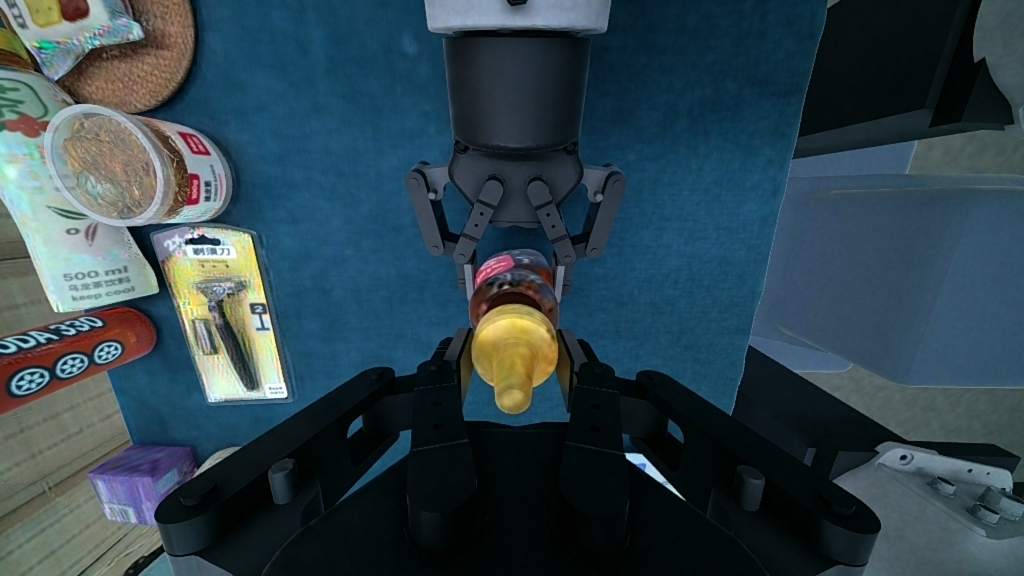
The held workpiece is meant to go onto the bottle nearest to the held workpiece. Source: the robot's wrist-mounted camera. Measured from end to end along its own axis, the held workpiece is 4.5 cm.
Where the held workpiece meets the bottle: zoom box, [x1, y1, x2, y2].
[450, 270, 610, 430]
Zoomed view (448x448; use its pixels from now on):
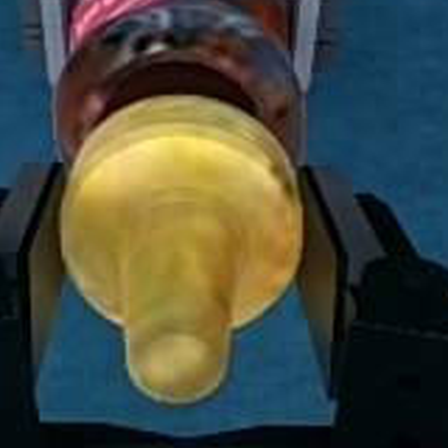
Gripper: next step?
Swing the held workpiece's tail end 3° closer to the camera, pivoting on its leading end. Then push it straight on.
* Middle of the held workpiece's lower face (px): (181, 199)
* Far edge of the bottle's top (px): (178, 240)
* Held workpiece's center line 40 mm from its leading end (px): (179, 333)
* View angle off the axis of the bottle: 22°
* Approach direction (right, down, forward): [0.01, -0.26, 0.97]
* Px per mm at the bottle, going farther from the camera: 4.6
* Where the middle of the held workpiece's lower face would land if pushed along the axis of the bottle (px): (181, 159)
